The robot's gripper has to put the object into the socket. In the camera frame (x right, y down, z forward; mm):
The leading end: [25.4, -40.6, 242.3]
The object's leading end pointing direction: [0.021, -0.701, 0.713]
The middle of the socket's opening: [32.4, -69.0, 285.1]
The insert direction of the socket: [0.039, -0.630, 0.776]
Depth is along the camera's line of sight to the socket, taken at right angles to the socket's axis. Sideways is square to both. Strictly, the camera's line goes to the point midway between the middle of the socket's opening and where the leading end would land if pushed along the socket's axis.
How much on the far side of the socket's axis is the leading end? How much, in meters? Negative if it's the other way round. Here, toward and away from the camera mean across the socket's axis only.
-0.0057
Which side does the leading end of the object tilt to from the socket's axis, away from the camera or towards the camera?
towards
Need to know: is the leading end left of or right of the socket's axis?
left
